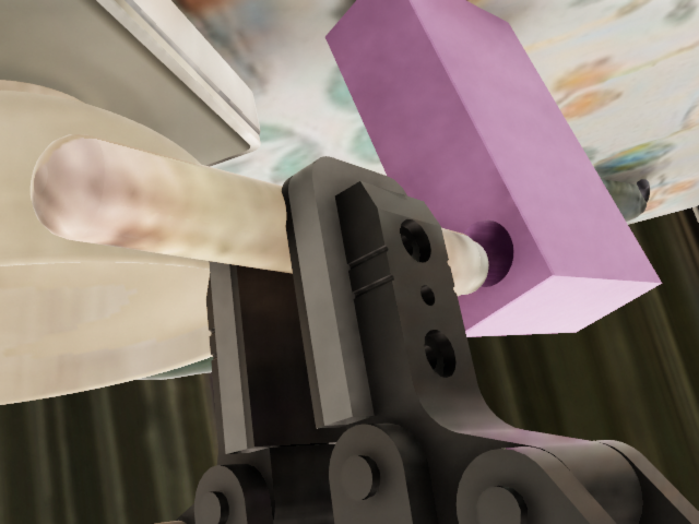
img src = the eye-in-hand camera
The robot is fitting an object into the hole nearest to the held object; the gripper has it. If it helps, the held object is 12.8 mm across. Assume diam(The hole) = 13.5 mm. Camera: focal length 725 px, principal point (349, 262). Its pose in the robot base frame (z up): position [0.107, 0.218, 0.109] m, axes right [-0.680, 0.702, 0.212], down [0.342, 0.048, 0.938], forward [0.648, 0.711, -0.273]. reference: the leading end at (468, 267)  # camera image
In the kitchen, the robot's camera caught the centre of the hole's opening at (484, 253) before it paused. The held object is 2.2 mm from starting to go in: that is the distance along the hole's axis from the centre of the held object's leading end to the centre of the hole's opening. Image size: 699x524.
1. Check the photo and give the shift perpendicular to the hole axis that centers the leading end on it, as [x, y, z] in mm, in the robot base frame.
[-3.2, 0.0, -2.0]
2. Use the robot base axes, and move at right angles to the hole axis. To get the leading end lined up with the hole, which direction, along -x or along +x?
-x
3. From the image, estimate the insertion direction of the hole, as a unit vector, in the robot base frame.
[0.00, 1.00, 0.00]
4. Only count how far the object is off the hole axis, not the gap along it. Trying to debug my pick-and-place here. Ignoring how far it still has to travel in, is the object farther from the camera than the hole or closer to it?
Farther
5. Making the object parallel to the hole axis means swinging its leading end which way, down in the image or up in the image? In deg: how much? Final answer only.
4 degrees up
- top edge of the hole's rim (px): (487, 219)
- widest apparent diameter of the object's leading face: 55 px
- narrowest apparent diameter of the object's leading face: 45 px
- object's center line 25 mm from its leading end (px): (387, 251)
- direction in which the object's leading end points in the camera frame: [0.69, 0.12, 0.72]
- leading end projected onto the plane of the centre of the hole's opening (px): (474, 268)
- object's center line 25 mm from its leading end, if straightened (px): (385, 261)
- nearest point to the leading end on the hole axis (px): (478, 252)
